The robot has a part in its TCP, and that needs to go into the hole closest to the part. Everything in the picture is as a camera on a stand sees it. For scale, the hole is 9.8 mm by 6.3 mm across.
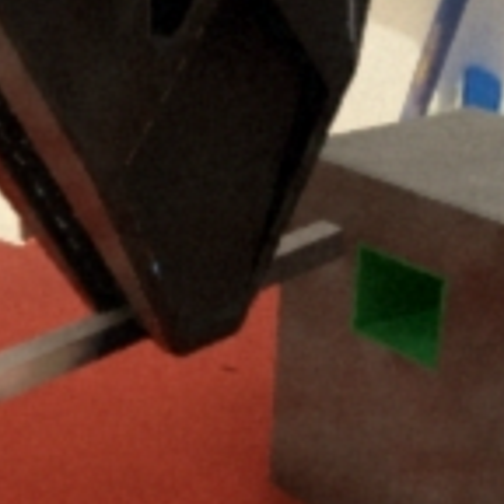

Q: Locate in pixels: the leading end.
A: (342, 233)
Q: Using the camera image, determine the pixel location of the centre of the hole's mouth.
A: (396, 305)
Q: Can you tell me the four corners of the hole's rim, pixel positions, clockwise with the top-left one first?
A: (361, 246), (443, 280), (433, 365), (354, 328)
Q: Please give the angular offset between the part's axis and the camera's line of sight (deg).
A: 59
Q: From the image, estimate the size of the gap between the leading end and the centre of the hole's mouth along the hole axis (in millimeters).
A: 2.5
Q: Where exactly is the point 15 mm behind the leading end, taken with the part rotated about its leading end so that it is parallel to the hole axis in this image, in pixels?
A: (169, 272)
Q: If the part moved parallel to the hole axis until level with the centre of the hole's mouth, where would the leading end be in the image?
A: (369, 227)
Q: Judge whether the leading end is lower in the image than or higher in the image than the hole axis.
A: Higher
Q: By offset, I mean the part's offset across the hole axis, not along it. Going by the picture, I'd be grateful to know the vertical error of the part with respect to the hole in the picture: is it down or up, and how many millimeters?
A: Up, 5.9 mm
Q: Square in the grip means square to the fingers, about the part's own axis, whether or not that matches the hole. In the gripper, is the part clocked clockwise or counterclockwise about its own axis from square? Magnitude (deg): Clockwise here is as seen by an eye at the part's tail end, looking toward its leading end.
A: 14° counterclockwise
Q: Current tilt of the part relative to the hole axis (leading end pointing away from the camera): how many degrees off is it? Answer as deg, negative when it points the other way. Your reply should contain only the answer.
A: -4
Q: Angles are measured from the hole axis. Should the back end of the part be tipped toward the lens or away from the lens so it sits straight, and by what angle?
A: Toward the lens, 4°
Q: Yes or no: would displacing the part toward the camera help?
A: Yes
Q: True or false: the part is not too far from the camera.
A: False
